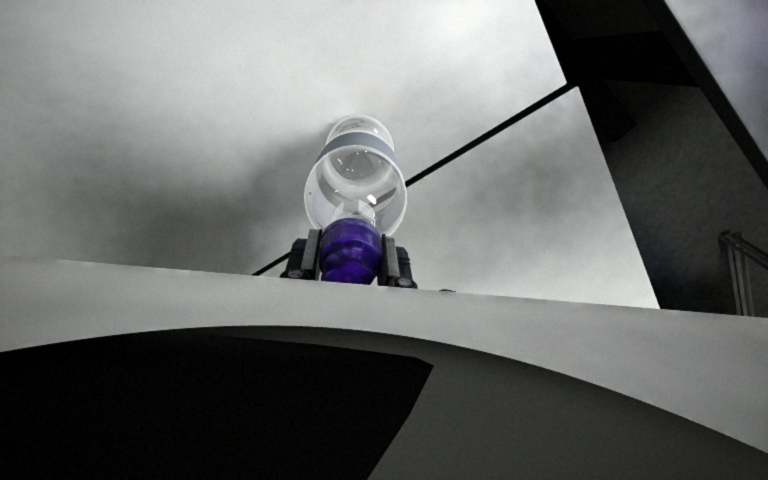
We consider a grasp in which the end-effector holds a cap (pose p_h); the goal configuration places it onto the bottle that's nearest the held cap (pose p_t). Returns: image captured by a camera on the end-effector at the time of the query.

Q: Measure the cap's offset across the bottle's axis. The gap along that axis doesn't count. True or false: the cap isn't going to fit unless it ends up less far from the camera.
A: False
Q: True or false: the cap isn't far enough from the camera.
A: True
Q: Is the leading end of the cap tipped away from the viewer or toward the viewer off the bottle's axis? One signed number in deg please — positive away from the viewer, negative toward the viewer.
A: -12
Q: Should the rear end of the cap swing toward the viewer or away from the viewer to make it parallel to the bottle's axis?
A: Toward
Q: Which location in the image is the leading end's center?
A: (351, 243)
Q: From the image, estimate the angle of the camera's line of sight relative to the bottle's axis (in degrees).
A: 24 degrees
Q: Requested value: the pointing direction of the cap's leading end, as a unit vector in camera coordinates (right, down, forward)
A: [-0.03, -0.60, 0.80]
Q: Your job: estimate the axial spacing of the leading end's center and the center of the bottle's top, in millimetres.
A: 25.2 mm
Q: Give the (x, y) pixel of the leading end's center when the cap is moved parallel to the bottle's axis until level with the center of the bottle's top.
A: (353, 224)
